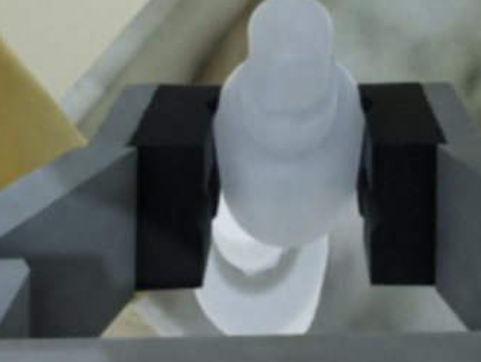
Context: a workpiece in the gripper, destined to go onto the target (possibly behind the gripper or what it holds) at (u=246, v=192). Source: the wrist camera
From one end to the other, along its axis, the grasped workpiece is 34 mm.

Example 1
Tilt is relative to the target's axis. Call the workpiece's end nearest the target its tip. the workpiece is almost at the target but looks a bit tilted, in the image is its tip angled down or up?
its tip is angled down.
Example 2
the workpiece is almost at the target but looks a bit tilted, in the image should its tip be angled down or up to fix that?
its tip should be angled up.
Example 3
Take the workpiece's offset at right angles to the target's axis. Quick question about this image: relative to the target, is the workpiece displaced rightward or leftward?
It's displaced rightward.
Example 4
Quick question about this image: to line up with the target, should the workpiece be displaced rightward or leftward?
It should be displaced leftward.
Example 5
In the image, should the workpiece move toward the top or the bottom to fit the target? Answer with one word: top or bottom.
top
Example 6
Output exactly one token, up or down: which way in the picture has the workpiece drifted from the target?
down
